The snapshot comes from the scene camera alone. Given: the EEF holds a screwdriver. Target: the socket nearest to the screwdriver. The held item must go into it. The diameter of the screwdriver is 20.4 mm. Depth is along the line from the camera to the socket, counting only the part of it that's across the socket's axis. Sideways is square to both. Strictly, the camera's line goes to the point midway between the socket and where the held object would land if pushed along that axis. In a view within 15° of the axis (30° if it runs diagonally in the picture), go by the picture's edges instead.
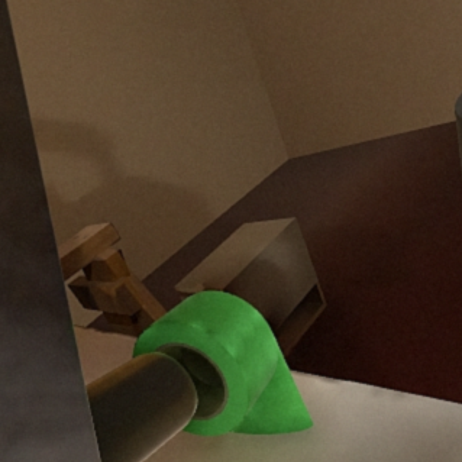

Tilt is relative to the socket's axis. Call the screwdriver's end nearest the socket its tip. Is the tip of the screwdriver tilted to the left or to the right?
The tip is tilted to the right.

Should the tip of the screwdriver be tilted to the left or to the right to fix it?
The tip should be tilted to the left.

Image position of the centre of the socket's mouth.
[187, 382]

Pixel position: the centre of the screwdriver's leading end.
[172, 382]

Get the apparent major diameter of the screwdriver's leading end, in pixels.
70

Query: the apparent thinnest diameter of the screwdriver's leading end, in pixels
43

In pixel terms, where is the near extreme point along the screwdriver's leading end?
[188, 365]

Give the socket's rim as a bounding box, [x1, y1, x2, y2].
[151, 345, 224, 416]

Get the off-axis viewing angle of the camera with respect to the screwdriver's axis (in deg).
52

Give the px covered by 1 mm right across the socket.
4.0

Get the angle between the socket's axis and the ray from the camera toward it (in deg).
45

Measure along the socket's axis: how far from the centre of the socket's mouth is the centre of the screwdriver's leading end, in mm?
3.2 mm
